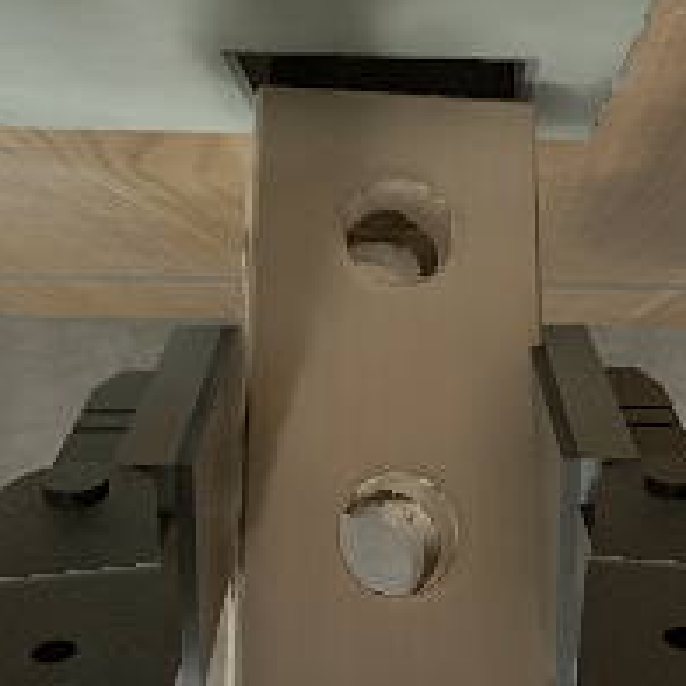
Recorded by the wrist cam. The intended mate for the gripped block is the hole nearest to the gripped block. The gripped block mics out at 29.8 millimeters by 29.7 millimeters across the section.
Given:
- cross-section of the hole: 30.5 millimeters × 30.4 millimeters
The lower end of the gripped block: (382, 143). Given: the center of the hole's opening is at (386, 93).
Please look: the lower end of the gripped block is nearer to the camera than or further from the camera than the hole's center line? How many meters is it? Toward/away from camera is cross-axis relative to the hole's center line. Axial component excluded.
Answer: further, 0.0025 m
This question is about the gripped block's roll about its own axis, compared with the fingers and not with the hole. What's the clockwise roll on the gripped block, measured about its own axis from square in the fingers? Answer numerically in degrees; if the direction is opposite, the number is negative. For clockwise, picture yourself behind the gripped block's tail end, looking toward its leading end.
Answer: 7
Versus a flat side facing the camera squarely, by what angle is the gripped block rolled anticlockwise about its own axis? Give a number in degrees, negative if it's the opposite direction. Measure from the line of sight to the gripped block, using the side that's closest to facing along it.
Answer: -7
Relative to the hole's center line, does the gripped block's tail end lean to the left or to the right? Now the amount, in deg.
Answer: right, 1 degree
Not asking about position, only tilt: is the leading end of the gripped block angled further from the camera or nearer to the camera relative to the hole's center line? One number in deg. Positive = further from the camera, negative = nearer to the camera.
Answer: 10
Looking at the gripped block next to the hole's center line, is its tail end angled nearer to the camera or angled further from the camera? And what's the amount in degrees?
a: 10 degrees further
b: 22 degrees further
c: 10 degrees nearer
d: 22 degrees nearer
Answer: c
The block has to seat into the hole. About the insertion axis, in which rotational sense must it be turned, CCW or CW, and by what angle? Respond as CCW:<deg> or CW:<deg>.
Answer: CCW:9
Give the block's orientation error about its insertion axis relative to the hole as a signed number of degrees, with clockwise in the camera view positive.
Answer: 9°
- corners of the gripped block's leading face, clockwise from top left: (256, 82), (536, 99), (484, 192), (246, 181)
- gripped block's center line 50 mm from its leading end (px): (378, 593)
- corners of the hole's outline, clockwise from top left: (233, 53), (527, 60), (513, 125), (267, 120)
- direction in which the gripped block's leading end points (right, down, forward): [-0.02, -0.94, 0.35]
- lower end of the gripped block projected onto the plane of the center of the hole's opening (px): (383, 98)
